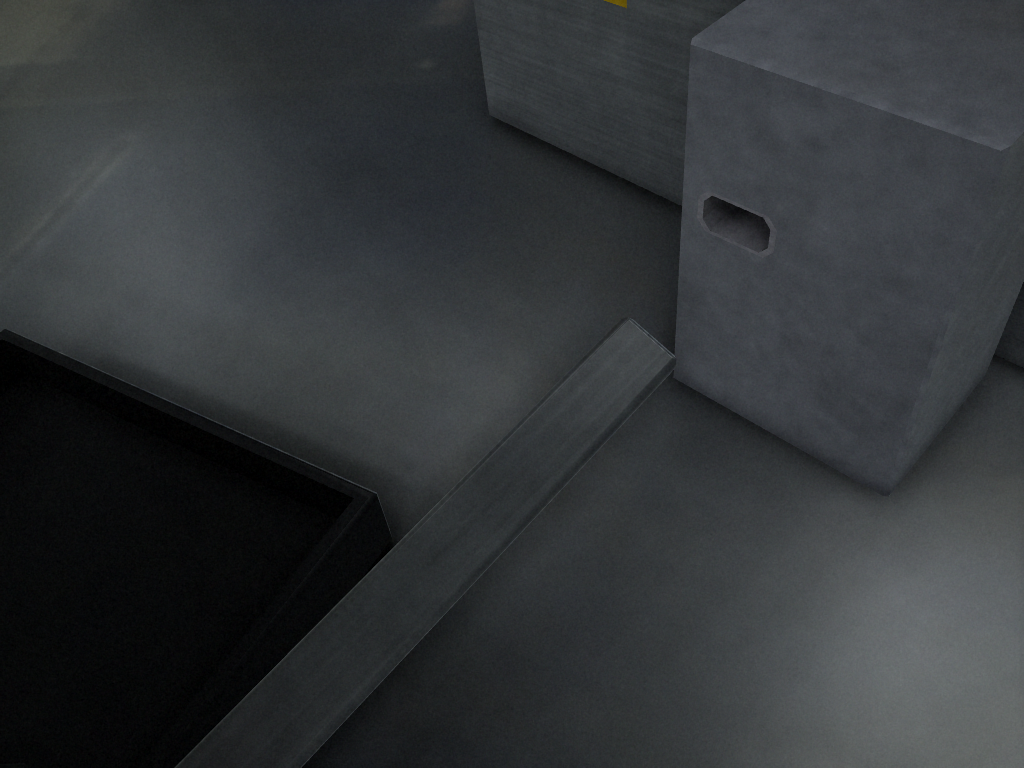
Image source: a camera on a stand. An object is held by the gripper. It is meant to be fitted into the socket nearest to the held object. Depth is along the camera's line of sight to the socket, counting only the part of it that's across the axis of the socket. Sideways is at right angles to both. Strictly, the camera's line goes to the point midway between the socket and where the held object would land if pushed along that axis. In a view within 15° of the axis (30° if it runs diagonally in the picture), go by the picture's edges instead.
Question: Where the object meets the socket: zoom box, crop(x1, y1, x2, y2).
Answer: crop(380, 0, 860, 480)
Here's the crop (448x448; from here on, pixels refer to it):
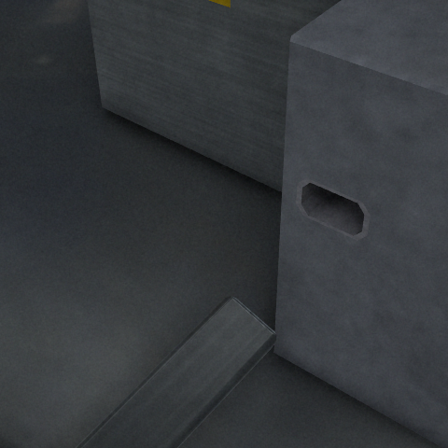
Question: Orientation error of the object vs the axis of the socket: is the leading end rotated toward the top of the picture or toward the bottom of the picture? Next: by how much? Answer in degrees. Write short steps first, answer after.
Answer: Leading end at [252, 318]
20 mm back along its center line: [164, 409]
If it were straight, that would be at [164, 399]
The difference has a component of 8.2 px toward the bottom of the picture
At about 7.17 px/mm, that's 8.2 / 7.17 = 1.1 mm
Its tail end leans asin(1.1 / 20) = 3° that way, so its leading end points toward the top of the picture
Answer: up, 3 deg
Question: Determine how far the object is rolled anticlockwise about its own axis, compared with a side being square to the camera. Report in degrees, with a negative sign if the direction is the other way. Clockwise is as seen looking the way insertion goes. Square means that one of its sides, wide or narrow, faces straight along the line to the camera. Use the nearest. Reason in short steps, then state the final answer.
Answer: Across its leading end, its midline runs from [227, 296] to [278, 340]
Square to the camera, that would run from [228, 294] to [277, 341]
So it's rolled about 5° anticlockwise
Answer: 5
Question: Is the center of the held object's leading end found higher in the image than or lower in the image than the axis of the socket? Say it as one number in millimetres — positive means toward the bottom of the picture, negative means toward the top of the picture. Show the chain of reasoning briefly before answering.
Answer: Leading end at [252, 318], socket at [331, 209]
Gap along the axis ≈ 23.9 mm
Pushed straight in, it lands at [344, 234]
Its miss has a component of 27.0 px toward the bottom of the picture
Scale that way ≈ 6.27 px/mm
Offset = 27.0 / 6.27 = 4.3 mm
Answer: 4.3
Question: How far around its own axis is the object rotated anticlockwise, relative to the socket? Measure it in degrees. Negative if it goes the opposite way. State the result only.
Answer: -23
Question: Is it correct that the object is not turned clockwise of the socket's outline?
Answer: No
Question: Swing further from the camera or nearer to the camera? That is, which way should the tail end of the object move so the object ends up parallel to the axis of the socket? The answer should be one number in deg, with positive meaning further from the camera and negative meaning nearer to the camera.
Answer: -6
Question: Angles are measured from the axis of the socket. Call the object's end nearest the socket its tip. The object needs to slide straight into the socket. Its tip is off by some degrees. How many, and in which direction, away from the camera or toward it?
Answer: 6 degrees, toward the camera.
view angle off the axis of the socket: 48 deg
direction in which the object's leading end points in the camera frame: [0.67, -0.66, 0.34]
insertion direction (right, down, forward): [0.68, -0.58, 0.44]
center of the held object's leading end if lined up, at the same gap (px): [238, 292]
